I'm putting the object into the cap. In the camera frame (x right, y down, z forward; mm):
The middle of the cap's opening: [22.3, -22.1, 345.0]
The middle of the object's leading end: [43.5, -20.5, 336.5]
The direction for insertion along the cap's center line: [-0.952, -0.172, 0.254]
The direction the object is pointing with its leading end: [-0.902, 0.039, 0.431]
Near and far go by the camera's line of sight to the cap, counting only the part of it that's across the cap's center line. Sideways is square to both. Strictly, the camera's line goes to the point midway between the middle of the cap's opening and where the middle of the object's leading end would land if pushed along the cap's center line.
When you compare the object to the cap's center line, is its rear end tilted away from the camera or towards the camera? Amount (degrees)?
Towards, 10.4°

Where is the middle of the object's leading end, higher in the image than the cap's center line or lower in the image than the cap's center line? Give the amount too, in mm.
Higher, 2.4 mm

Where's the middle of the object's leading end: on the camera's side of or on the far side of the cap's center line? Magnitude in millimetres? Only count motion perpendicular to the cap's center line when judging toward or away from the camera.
Camera's side, 2.6 mm

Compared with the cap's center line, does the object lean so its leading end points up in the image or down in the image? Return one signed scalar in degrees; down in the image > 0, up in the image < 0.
12.3
